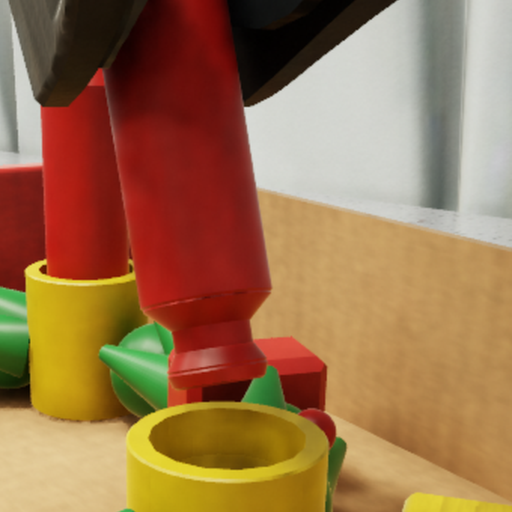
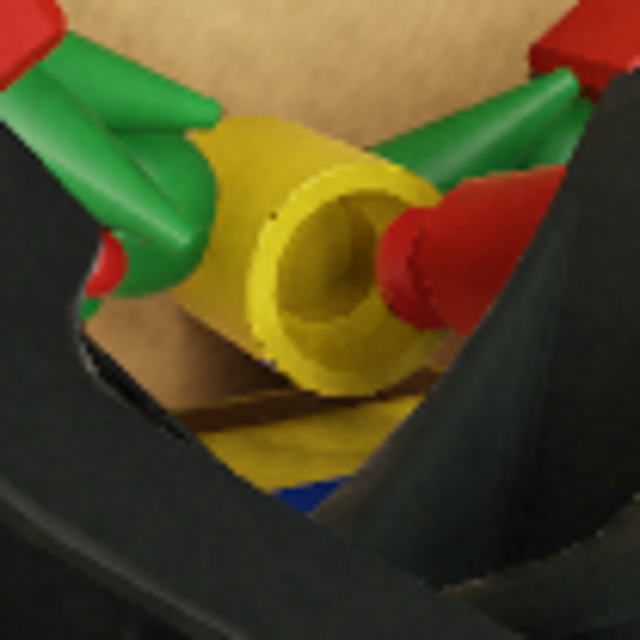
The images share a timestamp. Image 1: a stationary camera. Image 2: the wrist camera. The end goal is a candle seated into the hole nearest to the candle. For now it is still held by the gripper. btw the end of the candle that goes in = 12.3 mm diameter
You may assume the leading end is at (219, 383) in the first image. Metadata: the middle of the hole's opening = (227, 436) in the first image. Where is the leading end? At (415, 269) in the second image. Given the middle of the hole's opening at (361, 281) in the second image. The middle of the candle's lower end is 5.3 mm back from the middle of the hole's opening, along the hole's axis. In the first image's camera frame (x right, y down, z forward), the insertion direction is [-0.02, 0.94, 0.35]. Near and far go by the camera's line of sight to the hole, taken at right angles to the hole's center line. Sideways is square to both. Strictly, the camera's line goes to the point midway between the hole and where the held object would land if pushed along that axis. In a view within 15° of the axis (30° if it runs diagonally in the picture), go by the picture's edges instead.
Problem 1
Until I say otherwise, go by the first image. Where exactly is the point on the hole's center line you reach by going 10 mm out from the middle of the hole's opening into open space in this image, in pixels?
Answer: (229, 356)
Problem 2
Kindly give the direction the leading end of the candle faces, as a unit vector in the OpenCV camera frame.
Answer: [0.16, 0.99, 0.02]
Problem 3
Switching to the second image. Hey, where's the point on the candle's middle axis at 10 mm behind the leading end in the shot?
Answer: (487, 261)
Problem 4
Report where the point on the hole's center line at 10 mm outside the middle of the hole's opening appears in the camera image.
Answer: (408, 306)
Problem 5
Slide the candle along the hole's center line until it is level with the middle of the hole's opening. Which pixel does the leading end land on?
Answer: (390, 257)
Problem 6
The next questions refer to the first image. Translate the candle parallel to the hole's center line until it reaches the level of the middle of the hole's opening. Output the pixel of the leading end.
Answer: (218, 424)
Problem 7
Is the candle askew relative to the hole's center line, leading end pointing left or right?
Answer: right
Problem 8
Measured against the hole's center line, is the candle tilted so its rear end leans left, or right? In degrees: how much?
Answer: left, 10°
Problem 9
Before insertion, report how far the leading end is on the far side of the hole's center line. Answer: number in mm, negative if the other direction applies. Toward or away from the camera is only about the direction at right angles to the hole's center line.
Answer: 3.8
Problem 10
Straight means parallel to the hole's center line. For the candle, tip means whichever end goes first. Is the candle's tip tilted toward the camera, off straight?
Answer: Yes.
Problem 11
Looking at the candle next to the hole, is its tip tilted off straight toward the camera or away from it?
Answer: Its tip is tilted off toward the camera.
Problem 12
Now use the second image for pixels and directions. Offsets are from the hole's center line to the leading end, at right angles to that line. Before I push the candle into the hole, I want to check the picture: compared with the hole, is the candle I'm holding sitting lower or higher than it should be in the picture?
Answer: higher
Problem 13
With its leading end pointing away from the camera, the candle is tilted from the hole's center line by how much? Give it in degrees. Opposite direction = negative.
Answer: -5
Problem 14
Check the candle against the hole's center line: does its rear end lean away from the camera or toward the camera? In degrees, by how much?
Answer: away, 5°
